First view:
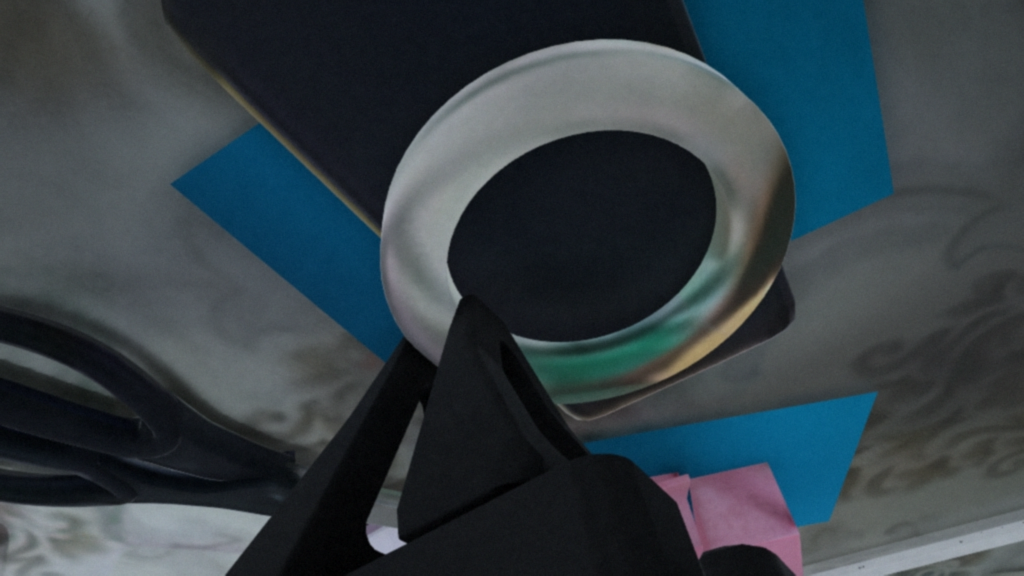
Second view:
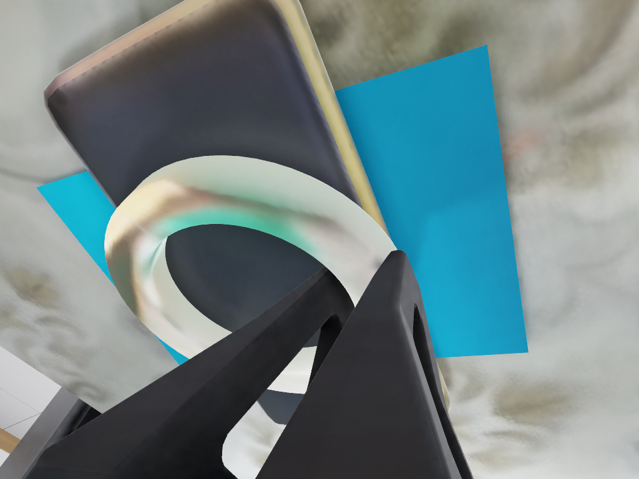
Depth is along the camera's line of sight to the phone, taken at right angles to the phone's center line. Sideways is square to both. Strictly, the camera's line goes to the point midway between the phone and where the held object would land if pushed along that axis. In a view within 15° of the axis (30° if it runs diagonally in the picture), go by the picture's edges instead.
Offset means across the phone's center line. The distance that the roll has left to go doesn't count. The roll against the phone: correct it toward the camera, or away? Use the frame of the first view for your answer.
toward the camera

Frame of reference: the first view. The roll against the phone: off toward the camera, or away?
away

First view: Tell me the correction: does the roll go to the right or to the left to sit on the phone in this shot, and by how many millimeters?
To the left, 1.2 millimeters

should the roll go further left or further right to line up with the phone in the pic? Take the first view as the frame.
further left

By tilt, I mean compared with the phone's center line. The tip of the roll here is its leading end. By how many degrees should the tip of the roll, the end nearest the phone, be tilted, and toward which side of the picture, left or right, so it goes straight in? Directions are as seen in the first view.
2.5° to the right

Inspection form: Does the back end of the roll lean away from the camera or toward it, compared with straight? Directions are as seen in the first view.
The back end leans 3.7° toward the camera.
